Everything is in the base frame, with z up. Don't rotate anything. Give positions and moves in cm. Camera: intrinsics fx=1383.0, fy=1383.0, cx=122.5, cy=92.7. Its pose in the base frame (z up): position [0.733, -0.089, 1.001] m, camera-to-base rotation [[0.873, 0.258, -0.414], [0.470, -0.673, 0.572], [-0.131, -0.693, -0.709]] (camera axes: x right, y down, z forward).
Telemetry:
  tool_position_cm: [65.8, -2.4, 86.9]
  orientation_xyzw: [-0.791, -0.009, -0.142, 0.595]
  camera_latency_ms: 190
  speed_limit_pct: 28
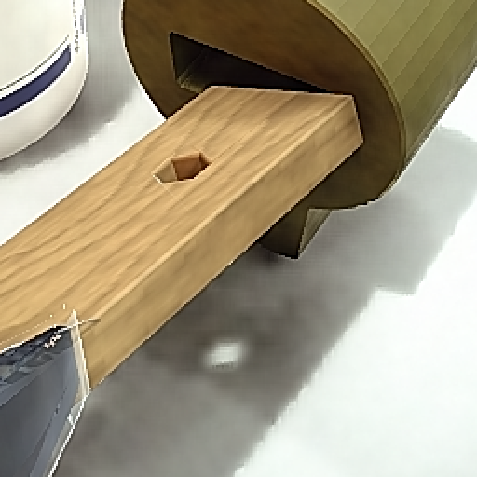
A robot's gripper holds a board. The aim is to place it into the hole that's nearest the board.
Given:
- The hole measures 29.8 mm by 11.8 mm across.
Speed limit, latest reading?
28%
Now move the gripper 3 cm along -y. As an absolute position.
[65.8, -5.4, 86.9]
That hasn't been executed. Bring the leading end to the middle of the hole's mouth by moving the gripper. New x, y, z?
[65.2, -2.2, 86.9]
